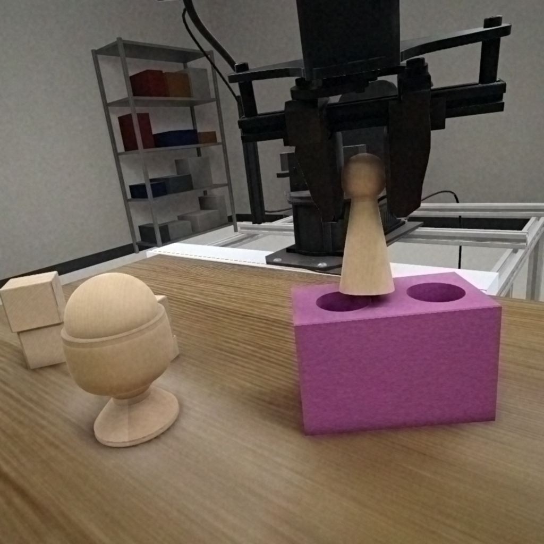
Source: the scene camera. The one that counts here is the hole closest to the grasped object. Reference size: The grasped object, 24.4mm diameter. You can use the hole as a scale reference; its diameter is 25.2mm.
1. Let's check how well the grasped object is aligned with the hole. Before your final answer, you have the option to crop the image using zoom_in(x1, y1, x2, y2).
zoom_in(260, 110, 490, 340)
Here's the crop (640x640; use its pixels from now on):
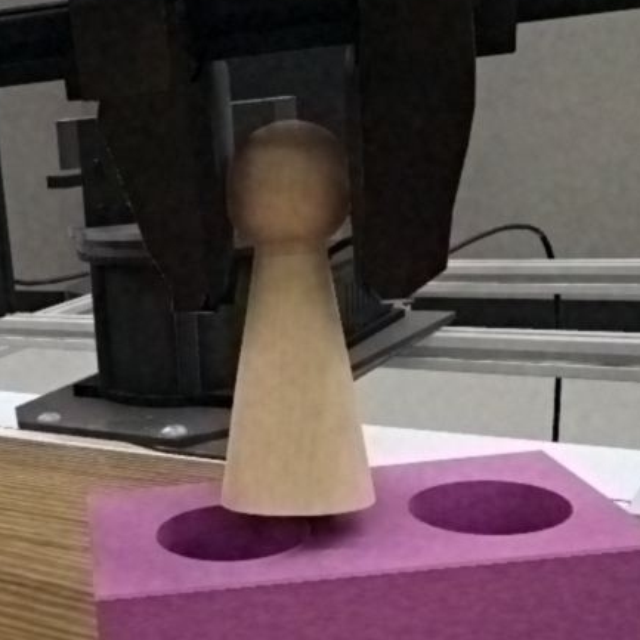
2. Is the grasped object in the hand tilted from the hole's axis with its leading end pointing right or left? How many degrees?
Left, 1°
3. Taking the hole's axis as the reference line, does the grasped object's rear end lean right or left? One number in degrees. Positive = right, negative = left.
1
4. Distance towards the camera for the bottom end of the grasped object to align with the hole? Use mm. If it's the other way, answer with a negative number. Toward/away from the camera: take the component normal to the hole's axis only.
-0.5
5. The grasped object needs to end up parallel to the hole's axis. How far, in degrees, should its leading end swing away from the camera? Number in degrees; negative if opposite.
11
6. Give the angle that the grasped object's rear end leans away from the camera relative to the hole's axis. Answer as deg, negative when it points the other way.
11
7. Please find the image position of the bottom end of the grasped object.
[297, 502]
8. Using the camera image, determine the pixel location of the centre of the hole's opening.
[232, 530]
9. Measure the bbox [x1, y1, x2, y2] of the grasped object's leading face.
[221, 490, 375, 516]
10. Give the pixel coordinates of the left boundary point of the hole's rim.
[155, 533]
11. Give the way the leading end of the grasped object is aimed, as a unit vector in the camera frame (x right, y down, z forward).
[0.05, 0.99, 0.12]
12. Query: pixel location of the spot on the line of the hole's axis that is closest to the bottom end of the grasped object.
[230, 504]
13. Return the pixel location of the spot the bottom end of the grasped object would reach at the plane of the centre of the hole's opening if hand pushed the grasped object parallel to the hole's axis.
[298, 529]
